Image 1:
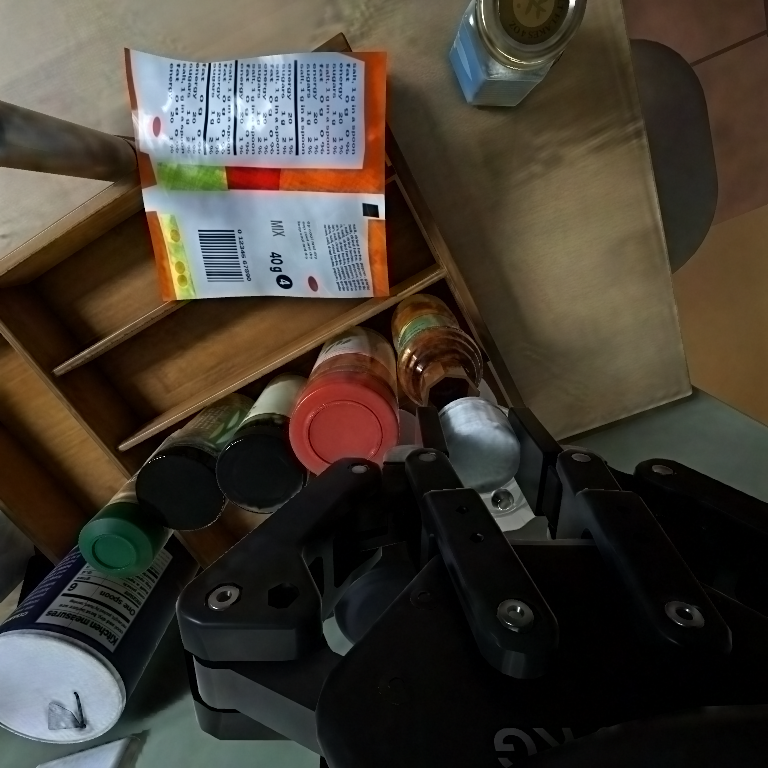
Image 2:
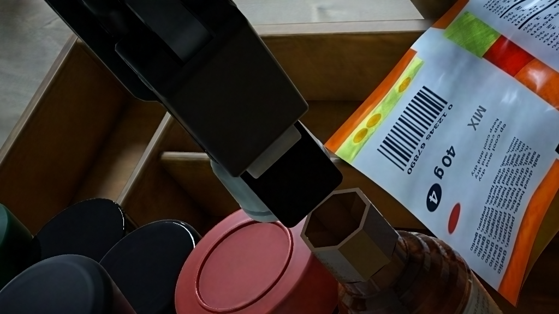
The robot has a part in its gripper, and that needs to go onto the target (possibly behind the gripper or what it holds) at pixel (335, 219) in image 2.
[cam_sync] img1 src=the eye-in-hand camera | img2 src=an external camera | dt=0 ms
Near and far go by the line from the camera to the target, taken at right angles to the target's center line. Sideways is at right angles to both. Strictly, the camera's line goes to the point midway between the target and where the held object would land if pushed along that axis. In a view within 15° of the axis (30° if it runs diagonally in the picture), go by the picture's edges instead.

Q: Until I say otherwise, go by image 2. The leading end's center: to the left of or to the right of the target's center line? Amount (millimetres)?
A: 3.3 mm left
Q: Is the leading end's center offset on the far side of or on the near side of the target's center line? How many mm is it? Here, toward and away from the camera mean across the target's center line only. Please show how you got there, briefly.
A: Image 2: leading end at (286, 181), target at (335, 219)
Image 1: leading end at (470, 433), target at (451, 399)
Let g be the gap along the axis, d the offset away from image 2's camera, and s the offset to the right in image 2
s ≈ -3.3 mm
In image 2 it looks 17.3 mm out along the axis: 0.78 g + 0.62 d = 17.3
In image 1 it looks 1.9 mm across the axis (right is positive): -0.91 d + 0.43 s = 1.9
Solving: g = 25.1 mm, d = -3.6 mm
Answer: 3.6 mm to the near side
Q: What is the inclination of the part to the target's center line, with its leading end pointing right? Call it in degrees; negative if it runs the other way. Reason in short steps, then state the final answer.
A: Leading end at (286, 181)
10 mm back along its center line: (268, 160)
If it were straight, that would be at (268, 160)
The difference has a component of 0.4 px right
At about 3.53 px/mm, that's 0.4 / 3.53 = 0.1 mm
Its back end leans asin(0.1 / 10) = 1° that way, so its leading end points left
Answer: -1
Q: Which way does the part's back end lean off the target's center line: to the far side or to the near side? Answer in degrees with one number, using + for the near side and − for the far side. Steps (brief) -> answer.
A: If it were straight, the part would be seen about 53° from end-on
It's seen about 53° from end-on
Its back end leans 53 - 53 = 0°
Answer: 0
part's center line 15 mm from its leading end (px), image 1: (477, 452)
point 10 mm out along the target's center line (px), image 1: (455, 409)
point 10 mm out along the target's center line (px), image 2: (317, 199)
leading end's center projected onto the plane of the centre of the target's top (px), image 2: (331, 232)
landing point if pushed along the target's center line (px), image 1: (459, 407)
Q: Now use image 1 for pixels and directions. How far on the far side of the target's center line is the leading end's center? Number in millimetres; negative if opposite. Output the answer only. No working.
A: +4.6
